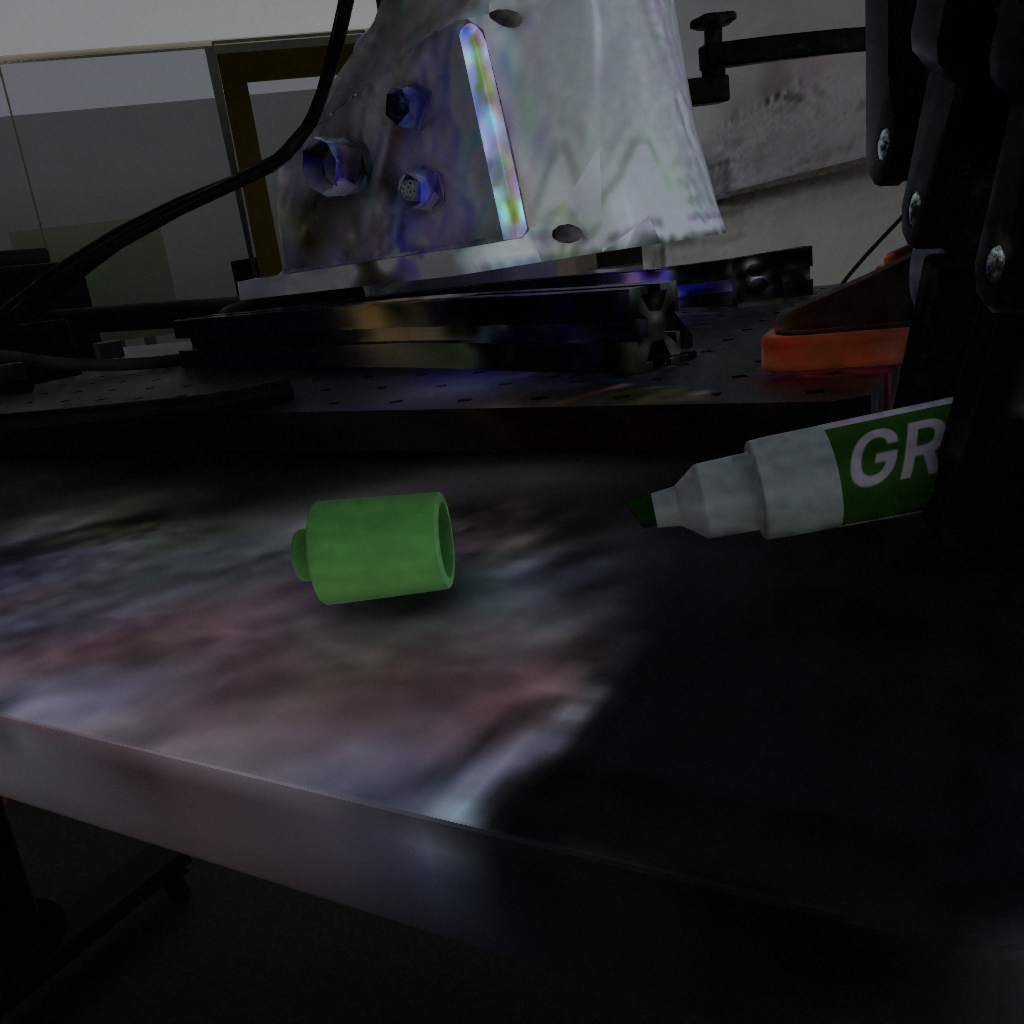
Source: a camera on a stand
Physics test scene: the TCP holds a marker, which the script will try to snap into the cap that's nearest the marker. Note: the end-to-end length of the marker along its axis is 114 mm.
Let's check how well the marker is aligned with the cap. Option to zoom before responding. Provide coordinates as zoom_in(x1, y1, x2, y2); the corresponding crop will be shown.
zoom_in(360, 220, 850, 710)
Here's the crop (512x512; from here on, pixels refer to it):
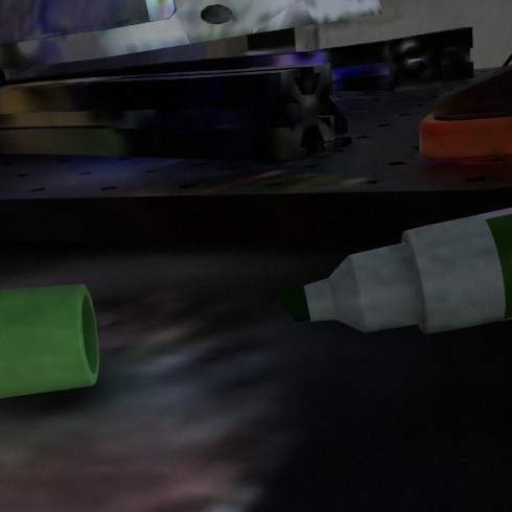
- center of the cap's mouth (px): x=89, y=334
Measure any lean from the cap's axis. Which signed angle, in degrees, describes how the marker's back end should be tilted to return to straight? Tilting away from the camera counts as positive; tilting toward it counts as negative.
+3.5°
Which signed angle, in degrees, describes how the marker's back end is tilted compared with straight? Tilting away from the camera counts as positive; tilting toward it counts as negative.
-3.5°
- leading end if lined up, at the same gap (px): x=280, y=314
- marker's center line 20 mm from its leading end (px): x=402, y=281
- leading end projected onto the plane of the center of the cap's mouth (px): x=87, y=325
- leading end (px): x=279, y=305
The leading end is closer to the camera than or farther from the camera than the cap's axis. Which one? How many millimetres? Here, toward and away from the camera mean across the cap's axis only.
2 mm closer
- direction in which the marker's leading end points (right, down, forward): [-0.97, 0.20, 0.15]
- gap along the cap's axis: 32 mm
